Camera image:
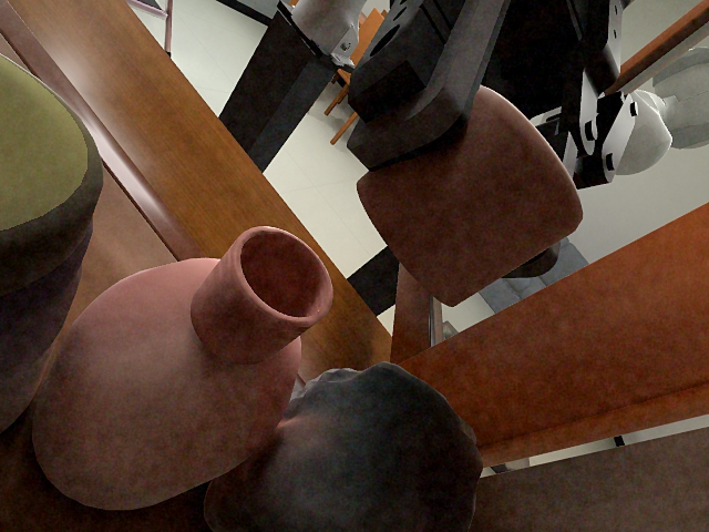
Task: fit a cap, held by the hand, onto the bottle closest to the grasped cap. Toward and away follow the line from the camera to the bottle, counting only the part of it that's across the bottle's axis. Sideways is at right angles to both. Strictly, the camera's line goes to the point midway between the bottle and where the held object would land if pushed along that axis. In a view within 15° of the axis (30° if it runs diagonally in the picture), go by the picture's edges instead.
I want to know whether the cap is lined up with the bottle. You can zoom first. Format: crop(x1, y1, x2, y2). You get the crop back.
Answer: crop(150, 40, 570, 460)
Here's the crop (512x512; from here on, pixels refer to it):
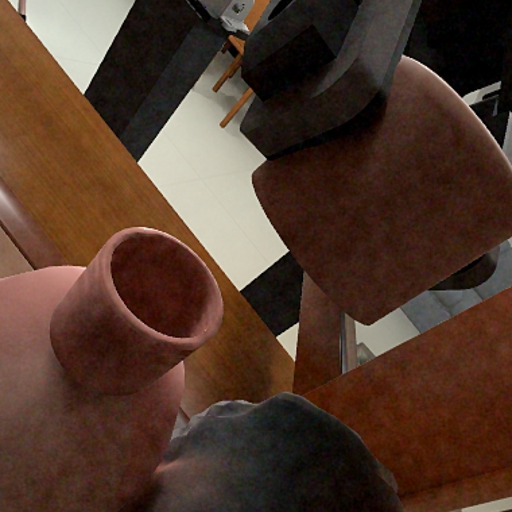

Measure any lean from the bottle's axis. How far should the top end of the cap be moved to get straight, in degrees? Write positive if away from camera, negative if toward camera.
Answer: -9.8°

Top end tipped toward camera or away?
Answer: away

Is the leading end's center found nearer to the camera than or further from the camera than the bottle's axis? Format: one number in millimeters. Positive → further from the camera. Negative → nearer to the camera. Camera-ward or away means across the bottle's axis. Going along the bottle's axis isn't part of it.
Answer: 2.6

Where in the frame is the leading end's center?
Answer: (315, 244)

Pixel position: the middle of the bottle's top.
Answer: (168, 283)

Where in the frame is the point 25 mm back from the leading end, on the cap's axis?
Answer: (442, 147)

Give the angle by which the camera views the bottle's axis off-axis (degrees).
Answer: 48.7 deg

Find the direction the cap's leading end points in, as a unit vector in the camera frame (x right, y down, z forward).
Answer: [-0.73, 0.57, 0.37]

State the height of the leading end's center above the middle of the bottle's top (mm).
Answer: 29.8 mm

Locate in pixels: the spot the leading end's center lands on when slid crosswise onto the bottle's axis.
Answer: (262, 191)

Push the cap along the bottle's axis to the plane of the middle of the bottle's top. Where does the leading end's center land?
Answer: (214, 324)

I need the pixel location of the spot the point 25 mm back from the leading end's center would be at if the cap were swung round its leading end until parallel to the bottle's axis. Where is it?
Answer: (443, 144)
